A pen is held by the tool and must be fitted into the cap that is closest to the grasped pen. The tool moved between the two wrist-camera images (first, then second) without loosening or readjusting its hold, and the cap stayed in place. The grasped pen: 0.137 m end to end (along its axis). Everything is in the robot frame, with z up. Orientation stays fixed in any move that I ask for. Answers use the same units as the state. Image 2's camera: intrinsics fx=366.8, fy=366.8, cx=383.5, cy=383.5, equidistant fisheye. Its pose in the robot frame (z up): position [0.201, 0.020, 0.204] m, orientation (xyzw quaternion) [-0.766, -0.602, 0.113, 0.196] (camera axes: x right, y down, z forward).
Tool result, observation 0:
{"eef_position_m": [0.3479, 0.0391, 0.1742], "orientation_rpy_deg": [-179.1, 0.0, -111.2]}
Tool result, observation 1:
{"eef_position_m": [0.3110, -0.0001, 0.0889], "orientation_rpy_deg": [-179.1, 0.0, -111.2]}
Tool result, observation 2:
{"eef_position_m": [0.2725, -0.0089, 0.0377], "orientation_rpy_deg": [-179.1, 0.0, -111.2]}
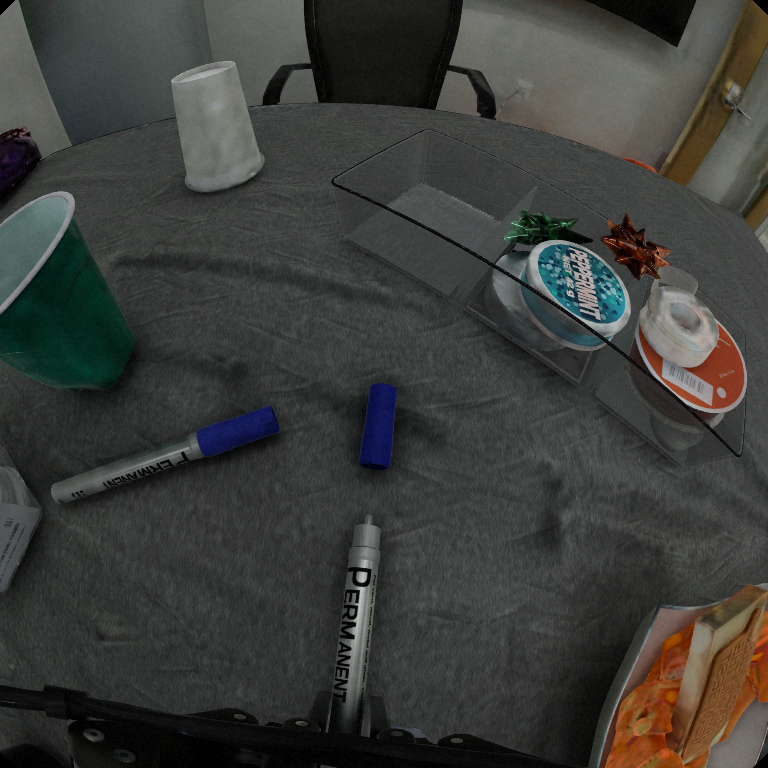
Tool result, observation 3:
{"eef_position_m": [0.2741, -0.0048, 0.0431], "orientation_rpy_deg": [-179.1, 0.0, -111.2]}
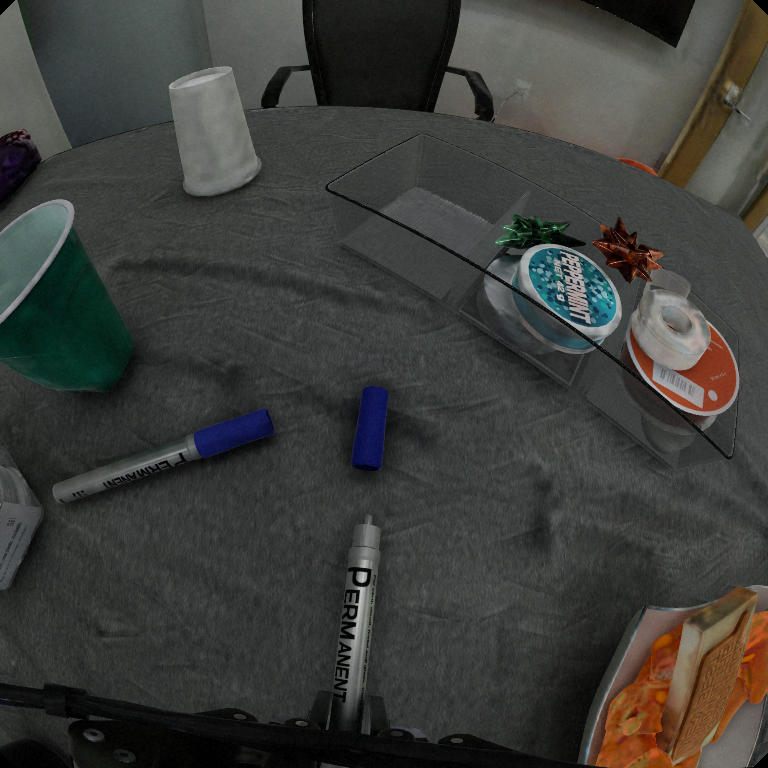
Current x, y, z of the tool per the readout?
[0.2741, -0.0048, 0.0431]
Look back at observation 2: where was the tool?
[0.2725, -0.0089, 0.0377]
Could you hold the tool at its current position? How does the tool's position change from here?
[0.0000, 0.0000, 0.0000]
